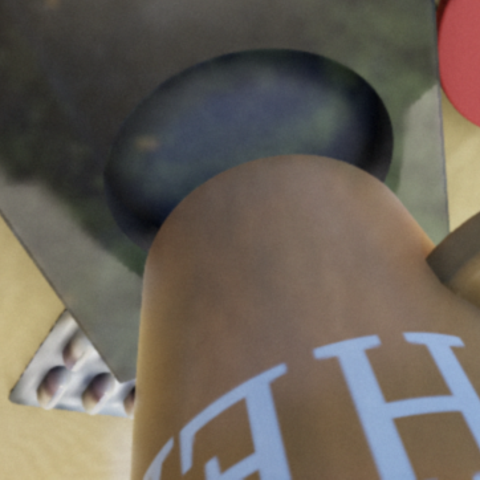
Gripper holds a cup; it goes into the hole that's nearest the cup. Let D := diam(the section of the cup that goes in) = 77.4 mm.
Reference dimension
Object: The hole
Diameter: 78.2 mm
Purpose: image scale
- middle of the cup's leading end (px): (281, 268)
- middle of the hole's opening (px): (254, 174)
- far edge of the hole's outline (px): (281, 264)
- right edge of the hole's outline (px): (393, 133)
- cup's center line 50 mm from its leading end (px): (323, 403)
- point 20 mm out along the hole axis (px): (270, 226)
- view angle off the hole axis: 43 degrees
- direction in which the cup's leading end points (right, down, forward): [-0.21, -0.53, 0.82]
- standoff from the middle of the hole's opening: 12.9 mm
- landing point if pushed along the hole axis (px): (271, 235)
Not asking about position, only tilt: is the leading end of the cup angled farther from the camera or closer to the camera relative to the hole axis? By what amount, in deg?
farther, 11 degrees
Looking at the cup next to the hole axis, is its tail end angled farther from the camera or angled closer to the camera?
closer
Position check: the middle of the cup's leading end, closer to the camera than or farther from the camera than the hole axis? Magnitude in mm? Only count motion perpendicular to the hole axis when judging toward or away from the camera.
farther, 25.2 mm
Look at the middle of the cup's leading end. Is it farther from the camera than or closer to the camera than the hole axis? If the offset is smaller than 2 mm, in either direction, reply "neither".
farther
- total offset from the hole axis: 25.2 mm
